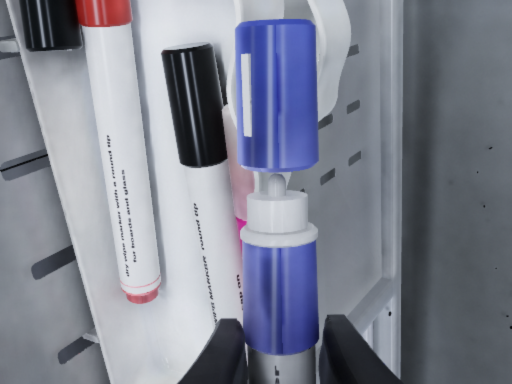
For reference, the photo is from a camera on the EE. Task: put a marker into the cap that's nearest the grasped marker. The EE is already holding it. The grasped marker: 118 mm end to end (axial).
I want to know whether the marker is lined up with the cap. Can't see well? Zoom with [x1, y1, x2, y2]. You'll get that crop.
[40, 74, 350, 384]
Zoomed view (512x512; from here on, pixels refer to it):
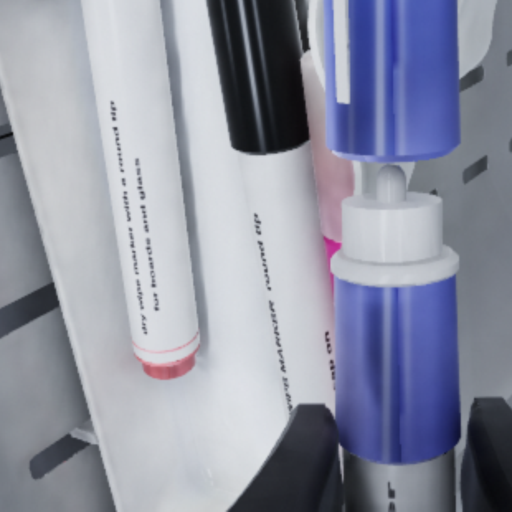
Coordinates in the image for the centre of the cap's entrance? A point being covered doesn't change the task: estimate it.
(393, 150)
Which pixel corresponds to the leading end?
(390, 163)
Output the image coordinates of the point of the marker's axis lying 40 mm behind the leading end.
(396, 446)
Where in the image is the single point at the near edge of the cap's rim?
(393, 162)
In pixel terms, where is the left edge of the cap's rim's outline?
(336, 151)
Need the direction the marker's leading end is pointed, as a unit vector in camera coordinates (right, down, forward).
[-0.03, -0.98, -0.17]
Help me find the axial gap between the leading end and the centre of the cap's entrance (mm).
2.0 mm
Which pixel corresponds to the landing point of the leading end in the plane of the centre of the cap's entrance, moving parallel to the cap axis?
(390, 149)
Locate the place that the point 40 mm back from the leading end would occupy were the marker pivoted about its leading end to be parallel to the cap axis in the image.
(397, 436)
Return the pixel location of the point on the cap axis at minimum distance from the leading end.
(393, 165)
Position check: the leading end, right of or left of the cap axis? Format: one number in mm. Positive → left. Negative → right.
0.4
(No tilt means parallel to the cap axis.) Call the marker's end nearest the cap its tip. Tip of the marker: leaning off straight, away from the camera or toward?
Away
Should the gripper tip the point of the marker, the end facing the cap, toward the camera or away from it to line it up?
Toward the camera
